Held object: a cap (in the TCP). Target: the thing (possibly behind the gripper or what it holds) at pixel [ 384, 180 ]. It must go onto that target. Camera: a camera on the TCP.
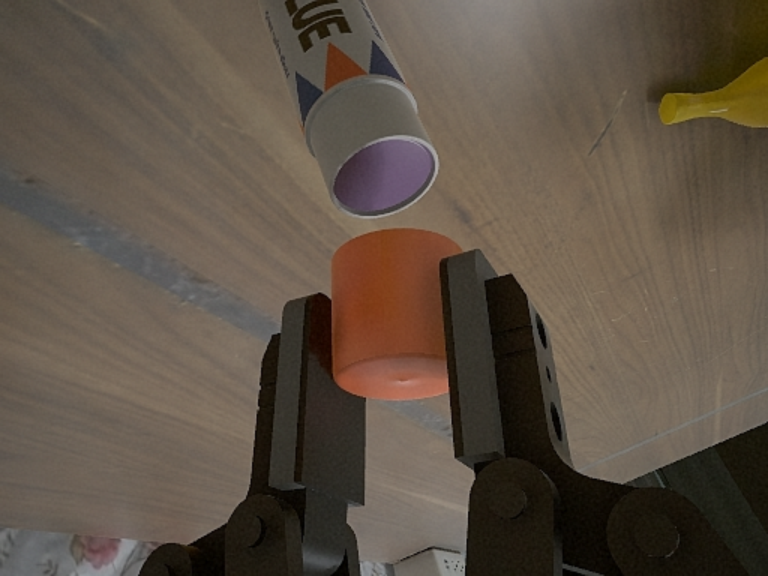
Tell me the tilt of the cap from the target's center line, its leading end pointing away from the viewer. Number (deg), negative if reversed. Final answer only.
-2

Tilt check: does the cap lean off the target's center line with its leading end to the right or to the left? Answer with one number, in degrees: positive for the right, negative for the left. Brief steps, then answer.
Leading end at [397, 263]
20 mm back along its center line: [402, 355]
If it were straight, that would be at [430, 346]
The difference has a component of 30.1 px to the left
At about 5.31 px/mm, that's 30.1 / 5.31 = 5.7 mm
Its rear end leans asin(5.7 / 20) = 17° that way, so its leading end points to the right
So: +17

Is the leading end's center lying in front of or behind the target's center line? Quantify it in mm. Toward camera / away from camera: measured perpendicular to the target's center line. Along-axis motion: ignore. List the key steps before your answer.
Leading end at [397, 263], target at [384, 180]
Gap along the axis ≈ 19.8 mm
Pushed straight on, it lands at [369, 193]
Its miss has a component of 6.6 px away from the viewer
Scale that way ≈ 2.99 px/mm
Offset = 6.6 / 2.99 = 2.2 mm
So: 2.2 mm behind

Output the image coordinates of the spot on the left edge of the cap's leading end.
[333, 272]

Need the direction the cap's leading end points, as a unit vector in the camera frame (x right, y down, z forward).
[-0.03, -0.89, 0.46]

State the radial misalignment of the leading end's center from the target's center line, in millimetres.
4.7
